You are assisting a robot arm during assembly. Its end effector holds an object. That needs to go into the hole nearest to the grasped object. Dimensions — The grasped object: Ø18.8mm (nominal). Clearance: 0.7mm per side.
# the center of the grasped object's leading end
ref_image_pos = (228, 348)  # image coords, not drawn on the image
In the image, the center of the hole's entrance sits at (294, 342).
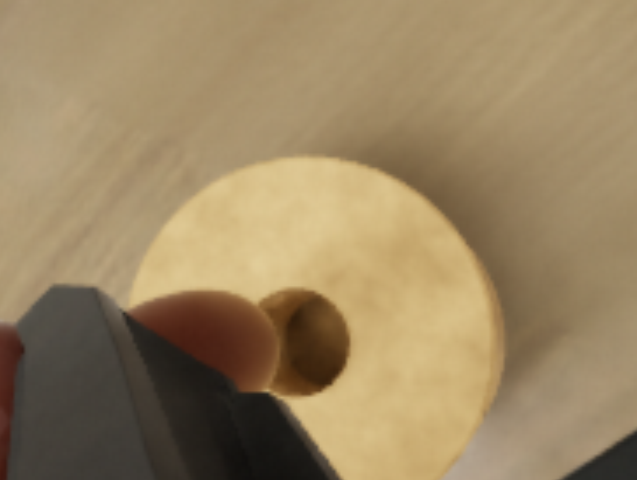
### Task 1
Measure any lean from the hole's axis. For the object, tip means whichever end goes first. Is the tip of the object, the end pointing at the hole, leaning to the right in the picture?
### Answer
Yes
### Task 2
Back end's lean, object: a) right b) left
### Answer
b
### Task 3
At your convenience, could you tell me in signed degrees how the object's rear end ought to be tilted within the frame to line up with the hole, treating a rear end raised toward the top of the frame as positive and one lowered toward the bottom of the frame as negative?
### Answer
+5°
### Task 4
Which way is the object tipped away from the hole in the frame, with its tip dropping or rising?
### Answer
rising
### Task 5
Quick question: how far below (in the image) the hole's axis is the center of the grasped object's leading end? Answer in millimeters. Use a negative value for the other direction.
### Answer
0
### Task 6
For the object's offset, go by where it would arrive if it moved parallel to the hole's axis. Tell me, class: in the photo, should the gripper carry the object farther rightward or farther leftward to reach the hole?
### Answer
It should carry it farther rightward.
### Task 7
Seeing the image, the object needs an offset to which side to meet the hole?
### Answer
The right
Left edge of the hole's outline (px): (241, 342)
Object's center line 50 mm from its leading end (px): (60, 398)
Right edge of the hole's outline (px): (349, 343)
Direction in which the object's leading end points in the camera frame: [0.44, -0.05, 0.89]
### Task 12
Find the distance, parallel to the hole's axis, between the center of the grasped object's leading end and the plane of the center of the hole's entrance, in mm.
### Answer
Unclear when looking along the axis: roughly 24 to 43 mm. A look from the side would settle it.
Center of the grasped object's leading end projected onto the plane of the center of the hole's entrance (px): (285, 344)
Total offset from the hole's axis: 2 mm
